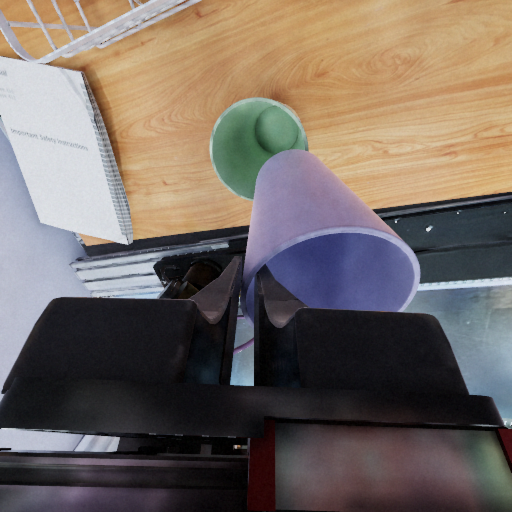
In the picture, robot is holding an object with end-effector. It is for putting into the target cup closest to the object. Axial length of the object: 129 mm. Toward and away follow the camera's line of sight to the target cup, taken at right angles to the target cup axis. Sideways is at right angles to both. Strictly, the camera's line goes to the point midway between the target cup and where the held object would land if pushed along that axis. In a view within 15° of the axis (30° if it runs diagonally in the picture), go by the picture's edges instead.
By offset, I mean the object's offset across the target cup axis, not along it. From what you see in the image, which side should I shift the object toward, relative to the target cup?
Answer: The left
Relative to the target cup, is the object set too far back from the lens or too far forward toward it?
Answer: Too far back from the lens, 5 mm.
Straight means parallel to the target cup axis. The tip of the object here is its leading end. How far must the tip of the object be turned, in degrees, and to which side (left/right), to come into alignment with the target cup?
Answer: 15 degrees, right
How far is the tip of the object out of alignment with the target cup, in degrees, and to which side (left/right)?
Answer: 15 degrees, left
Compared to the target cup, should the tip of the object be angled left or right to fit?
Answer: Right.
